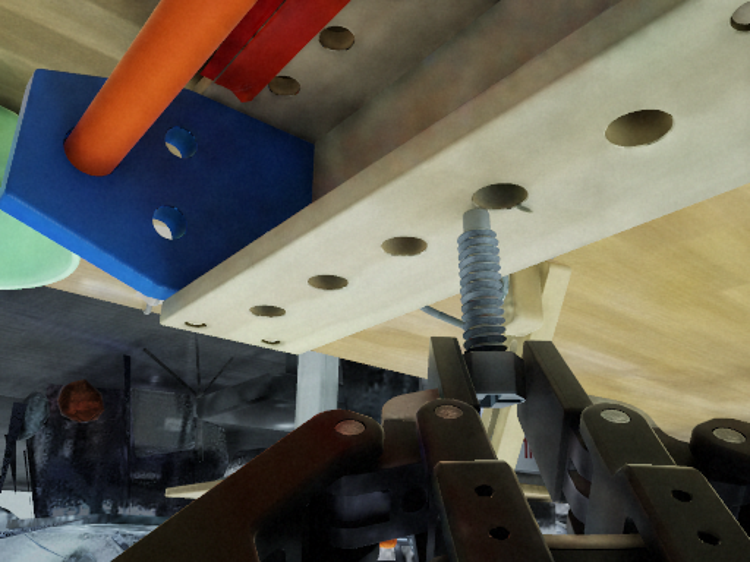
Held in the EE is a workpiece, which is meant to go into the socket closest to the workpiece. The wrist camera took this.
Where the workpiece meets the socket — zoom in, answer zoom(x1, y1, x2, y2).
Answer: zoom(370, 180, 590, 400)
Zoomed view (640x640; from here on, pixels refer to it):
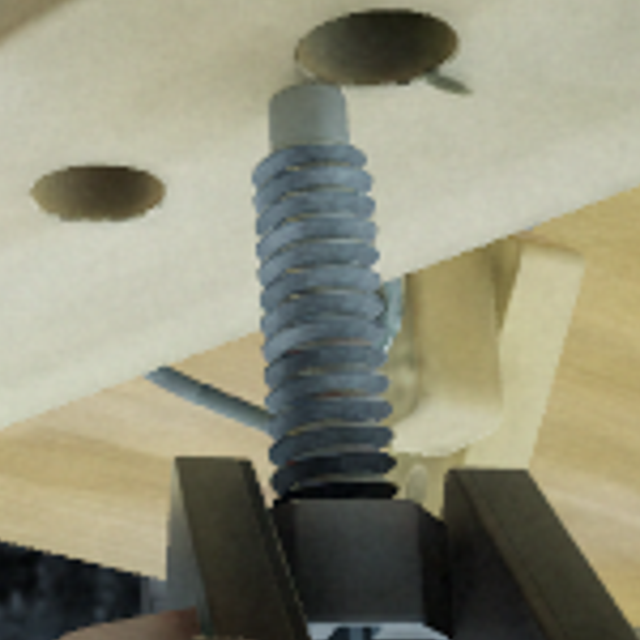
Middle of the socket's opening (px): (377, 50)
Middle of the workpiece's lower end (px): (306, 98)
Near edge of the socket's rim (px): (376, 10)
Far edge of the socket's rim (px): (378, 87)
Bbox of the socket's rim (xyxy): [298, 10, 457, 88]
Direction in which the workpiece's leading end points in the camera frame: [-0.01, -0.93, 0.37]
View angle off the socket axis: 60.9°
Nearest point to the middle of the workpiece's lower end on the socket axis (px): (379, 78)
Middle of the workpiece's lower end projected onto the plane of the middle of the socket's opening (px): (305, 70)
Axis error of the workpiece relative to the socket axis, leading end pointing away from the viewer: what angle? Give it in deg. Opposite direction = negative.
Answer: -0.9
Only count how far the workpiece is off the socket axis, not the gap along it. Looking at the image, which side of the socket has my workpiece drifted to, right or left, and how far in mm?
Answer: Left, 6.7 mm
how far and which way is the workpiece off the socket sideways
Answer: 6.7 mm left
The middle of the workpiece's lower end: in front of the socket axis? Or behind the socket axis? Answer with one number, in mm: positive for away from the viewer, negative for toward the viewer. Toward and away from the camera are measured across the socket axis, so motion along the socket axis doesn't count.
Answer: 2.8
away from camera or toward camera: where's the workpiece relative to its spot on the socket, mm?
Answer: away from camera, 2.8 mm
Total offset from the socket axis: 7.2 mm
